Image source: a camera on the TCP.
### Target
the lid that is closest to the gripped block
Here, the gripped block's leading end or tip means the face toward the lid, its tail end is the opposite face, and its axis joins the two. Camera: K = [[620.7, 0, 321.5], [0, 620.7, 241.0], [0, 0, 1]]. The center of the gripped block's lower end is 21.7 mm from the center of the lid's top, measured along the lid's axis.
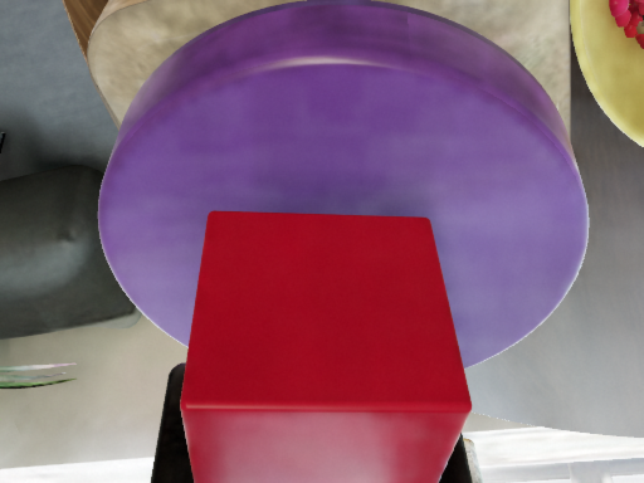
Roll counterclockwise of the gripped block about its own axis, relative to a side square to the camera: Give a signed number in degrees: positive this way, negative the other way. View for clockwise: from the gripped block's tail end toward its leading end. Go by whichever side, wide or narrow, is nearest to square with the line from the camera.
-4
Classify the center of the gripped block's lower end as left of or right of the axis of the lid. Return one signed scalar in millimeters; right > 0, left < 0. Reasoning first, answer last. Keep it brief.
Leading end at (309, 345), lid at (340, 272)
Gap along the axis ≈ 21.7 mm
Pushed straight on, it lands at (315, 246)
Its miss has a component of 26.1 px left
Scale that way ≈ 5.24 px/mm
Offset = 26.1 / 5.24 = 5.0 mm
So: -5.0
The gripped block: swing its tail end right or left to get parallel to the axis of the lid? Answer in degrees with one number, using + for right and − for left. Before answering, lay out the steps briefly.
Leading end at (309, 345)
20 mm back along its center line: (311, 463)
If it were straight, that would be at (301, 466)
The difference has a component of 9.9 px right
At about 7.11 px/mm, that's 9.9 / 7.11 = 1.4 mm
Its tail end leans asin(1.4 / 20) = 4° that way, so its leading end points left
So: -4
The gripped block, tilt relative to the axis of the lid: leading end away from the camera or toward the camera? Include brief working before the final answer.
Leading end at (309, 345)
20 mm back along its center line: (311, 463)
If it were straight, that would be at (301, 466)
The difference has a component of 2.9 px toward the camera
At about 2.86 px/mm, that's 2.9 / 2.86 = 1.0 mm
Its tail end leans asin(1.0 / 20) = 3° that way, so its leading end points away from the camera
So: Away
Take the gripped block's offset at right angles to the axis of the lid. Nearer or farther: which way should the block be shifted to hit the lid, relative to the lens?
Farther
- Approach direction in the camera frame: [0.04, -0.74, 0.67]
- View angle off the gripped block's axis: 55 deg
